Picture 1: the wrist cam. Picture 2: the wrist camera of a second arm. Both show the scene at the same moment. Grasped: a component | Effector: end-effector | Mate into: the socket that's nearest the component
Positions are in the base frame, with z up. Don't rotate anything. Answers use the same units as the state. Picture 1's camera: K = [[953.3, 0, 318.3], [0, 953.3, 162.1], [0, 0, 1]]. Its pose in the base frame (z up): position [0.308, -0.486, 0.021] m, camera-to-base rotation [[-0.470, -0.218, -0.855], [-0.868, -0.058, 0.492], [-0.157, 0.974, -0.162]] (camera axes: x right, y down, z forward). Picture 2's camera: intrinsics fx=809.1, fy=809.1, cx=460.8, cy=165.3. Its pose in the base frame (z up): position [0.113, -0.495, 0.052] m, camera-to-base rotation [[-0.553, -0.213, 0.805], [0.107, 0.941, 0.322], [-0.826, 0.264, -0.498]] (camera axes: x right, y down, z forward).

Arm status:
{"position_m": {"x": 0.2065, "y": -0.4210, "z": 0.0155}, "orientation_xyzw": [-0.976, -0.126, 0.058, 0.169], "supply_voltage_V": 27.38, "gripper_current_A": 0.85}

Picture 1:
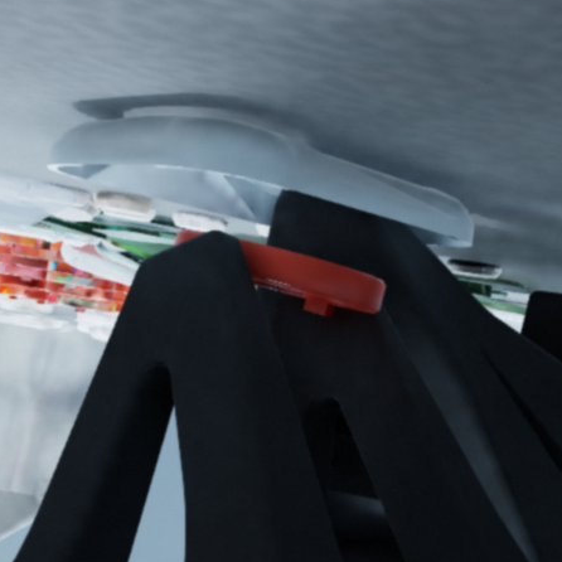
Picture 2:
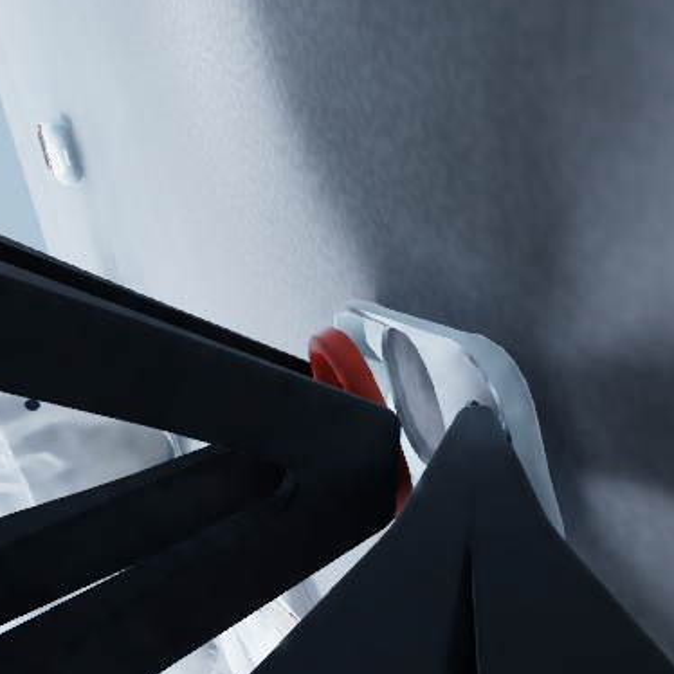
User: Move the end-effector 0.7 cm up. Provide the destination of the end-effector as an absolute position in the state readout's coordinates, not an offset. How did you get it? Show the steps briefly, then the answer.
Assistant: Now at {"x": 0.2065, "y": -0.4210, "z": 0.0155}
Move by {"x": 0.0000, "y": 0.0000, "z": 0.0070}
x: 0.2065 + 0.0000 = 0.2065
y: -0.4210 + 0.0000 = -0.4210
z: 0.0155 + 0.0070 = 0.0225
Answer: {"x": 0.2065, "y": -0.4210, "z": 0.0225}
